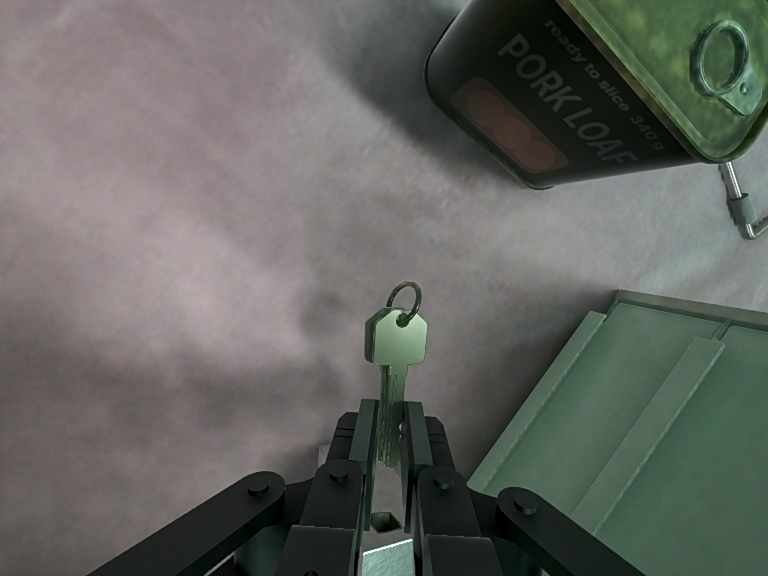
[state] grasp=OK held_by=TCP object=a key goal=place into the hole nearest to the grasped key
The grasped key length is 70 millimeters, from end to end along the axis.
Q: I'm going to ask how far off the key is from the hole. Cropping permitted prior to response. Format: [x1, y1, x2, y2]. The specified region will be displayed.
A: [290, 370, 480, 560]
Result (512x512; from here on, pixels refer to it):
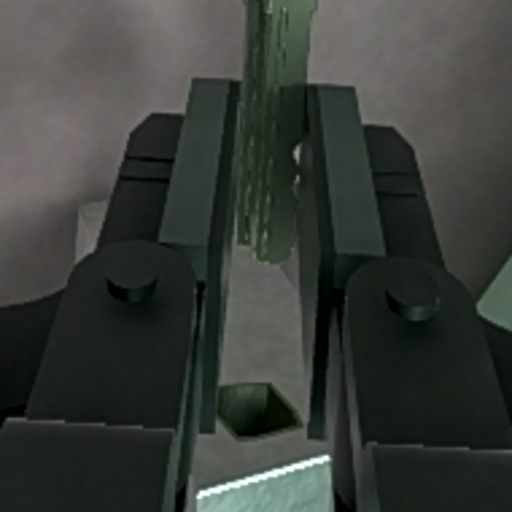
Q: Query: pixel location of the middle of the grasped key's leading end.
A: (260, 253)
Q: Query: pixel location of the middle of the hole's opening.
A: (251, 408)
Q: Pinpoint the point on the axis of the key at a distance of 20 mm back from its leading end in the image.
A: (269, 118)
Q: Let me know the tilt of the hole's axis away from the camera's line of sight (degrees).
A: 49.7
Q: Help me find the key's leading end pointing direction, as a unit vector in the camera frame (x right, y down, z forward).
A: [-0.06, 0.99, 0.12]
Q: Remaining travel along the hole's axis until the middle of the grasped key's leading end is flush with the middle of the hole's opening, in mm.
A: 20.0 mm
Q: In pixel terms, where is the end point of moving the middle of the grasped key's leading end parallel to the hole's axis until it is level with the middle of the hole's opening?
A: (248, 382)
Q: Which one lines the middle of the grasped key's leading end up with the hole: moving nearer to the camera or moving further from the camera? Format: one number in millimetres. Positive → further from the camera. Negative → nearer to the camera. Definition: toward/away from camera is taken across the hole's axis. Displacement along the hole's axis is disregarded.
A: -4.6
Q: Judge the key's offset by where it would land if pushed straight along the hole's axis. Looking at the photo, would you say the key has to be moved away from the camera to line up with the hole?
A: No
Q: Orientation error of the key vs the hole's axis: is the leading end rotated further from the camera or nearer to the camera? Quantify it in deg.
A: 0.1° nearer
